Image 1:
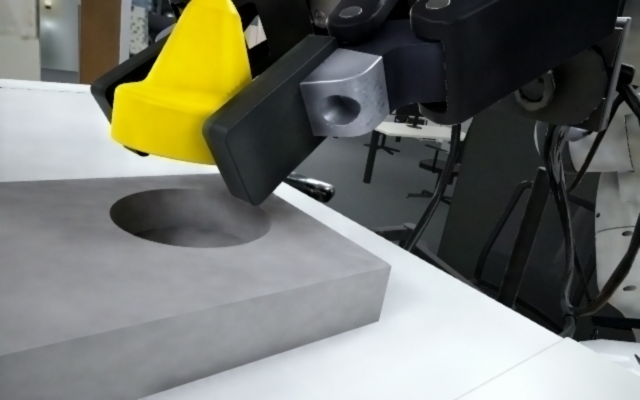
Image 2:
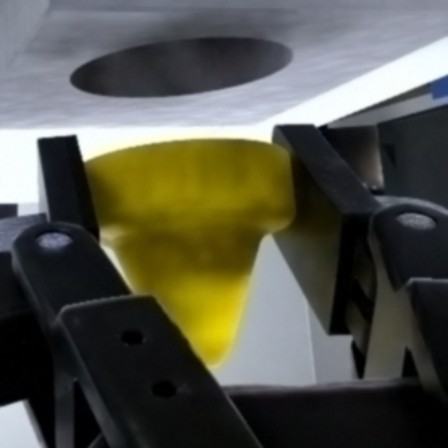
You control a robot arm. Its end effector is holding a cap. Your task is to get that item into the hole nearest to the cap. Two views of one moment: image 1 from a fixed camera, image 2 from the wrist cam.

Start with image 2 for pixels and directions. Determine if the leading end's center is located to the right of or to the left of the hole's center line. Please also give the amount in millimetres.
1.7 mm left

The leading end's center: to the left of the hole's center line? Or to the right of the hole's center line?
left

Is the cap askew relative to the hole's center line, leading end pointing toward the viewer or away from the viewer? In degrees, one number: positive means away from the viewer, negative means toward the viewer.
5

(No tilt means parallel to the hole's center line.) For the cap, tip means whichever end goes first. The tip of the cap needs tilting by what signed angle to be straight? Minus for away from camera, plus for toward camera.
+5°
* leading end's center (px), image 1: x=194, y=146
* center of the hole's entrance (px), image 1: x=194, y=214
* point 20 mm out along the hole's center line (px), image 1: x=201, y=138
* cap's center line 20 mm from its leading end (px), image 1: x=206, y=64
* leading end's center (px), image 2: x=178, y=166
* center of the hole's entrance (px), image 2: x=179, y=71
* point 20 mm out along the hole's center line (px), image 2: x=189, y=180
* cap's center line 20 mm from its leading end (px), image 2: x=188, y=278
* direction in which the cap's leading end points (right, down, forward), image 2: [-0.05, -0.97, 0.23]
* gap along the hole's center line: 17.4 mm
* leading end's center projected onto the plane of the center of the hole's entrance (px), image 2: x=170, y=72
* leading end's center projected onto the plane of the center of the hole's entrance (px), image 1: x=188, y=212

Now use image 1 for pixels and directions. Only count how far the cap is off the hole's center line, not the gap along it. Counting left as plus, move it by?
-1.5 mm

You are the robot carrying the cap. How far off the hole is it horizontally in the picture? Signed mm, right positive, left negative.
-1.5 mm
